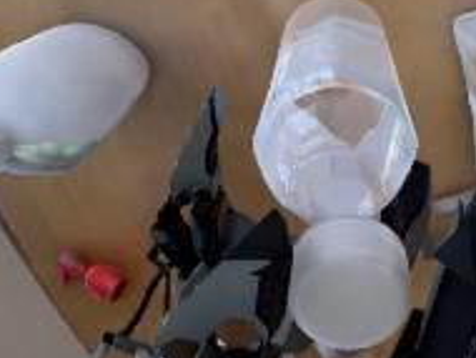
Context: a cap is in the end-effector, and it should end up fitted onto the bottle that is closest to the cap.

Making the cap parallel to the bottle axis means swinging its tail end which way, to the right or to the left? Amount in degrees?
right, 1°

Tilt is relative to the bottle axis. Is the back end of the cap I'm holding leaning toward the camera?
Yes.

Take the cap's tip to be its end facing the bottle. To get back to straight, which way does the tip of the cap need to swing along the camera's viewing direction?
Toward the camera

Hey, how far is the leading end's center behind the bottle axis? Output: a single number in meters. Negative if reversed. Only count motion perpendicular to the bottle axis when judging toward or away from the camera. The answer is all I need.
-0.0031

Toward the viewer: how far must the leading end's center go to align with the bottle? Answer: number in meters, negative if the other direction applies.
-0.0031

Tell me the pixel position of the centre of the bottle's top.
(344, 207)

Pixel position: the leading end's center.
(348, 266)

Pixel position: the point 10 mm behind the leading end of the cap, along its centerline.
(349, 287)

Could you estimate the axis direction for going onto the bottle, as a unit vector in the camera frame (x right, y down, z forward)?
[-0.04, -0.38, 0.92]

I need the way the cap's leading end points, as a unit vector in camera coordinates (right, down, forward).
[-0.03, -0.30, 0.95]

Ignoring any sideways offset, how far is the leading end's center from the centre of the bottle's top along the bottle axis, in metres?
0.0353 m

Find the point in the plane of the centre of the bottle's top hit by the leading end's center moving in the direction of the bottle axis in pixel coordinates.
(345, 198)

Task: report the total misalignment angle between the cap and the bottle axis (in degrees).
5°
